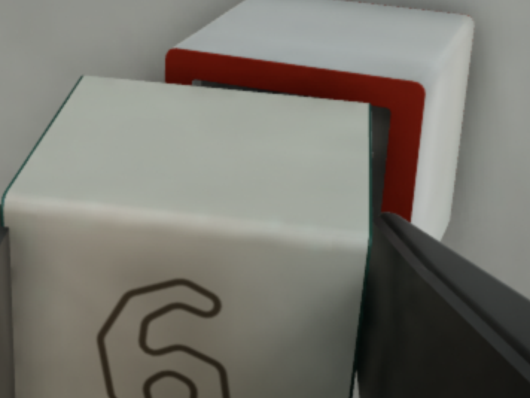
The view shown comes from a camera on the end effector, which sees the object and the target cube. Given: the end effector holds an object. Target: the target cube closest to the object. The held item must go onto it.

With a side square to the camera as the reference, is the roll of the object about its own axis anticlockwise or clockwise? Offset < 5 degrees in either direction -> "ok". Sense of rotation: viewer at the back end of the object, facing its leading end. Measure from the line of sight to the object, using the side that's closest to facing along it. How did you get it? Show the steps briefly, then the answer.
Across its leading end, its midline runs from (83, 197) to (357, 226)
Square to the camera, that would run from (85, 175) to (352, 248)
So it's rolled about 10° anticlockwise
So: Anticlockwise
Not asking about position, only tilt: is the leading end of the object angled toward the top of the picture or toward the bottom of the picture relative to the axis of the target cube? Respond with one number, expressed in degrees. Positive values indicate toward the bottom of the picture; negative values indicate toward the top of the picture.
-3
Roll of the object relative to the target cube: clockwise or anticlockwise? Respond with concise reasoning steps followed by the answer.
Across its leading end, its midline runs from (83, 197) to (357, 226)
Matched to the target cube, that would run from (83, 201) to (358, 222)
So it's rolled about 2° clockwise
So: Clockwise
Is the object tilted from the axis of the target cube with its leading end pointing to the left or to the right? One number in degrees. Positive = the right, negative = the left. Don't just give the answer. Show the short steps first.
Leading end at (218, 212)
30 mm back along its center line: (175, 370)
If it were straight, that would be at (95, 340)
The difference has a component of 77.5 px to the right
At about 10.76 px/mm, that's 77.5 / 10.76 = 7.2 mm
Its back end leans asin(7.2 / 30) = 14° that way, so its leading end points to the left
So: -14
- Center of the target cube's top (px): (282, 189)
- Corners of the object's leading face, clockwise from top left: (83, 71), (373, 98), (343, 342), (83, 311)
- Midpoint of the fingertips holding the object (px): (180, 240)
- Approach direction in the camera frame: [0.38, -0.35, 0.85]
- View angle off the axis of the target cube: 28 degrees
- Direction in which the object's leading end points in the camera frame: [0.15, -0.43, 0.89]
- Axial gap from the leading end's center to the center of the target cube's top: 7.6 mm
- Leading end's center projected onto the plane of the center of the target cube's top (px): (242, 187)
